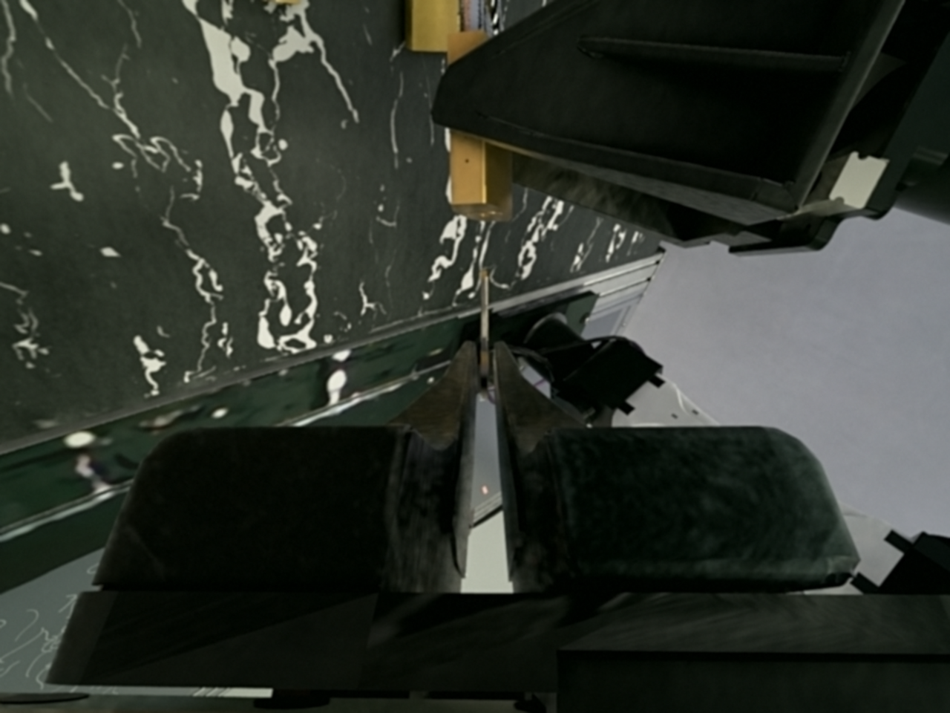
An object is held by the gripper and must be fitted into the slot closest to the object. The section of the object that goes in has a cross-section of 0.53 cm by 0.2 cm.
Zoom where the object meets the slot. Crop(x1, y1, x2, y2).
crop(400, 180, 610, 390)
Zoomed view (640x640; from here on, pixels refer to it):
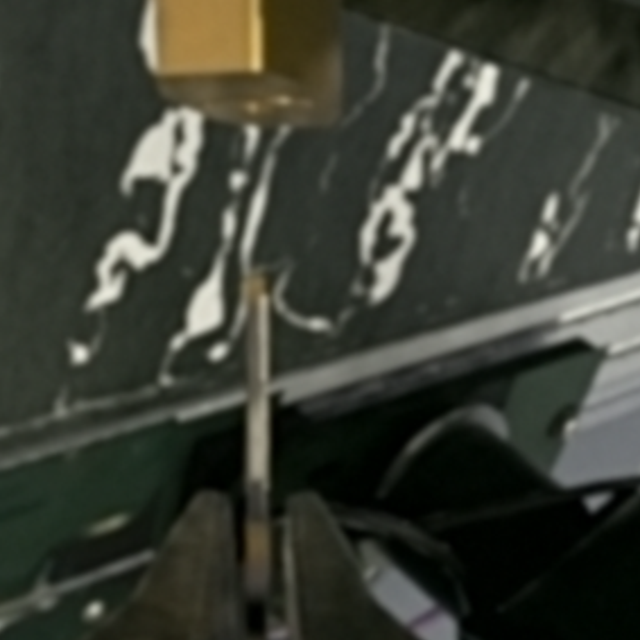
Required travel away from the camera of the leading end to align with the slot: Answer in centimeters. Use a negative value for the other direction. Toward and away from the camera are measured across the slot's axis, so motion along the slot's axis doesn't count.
-0.03
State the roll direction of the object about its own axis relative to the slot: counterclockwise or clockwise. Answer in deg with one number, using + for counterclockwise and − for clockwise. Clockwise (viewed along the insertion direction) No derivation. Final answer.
-8.0
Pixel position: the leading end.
(255, 277)
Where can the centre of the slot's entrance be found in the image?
(257, 107)
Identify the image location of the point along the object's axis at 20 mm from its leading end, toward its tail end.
(256, 469)
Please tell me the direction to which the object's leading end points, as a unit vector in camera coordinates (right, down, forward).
[-0.01, -0.98, -0.21]
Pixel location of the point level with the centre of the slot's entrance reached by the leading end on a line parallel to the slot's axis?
(253, 107)
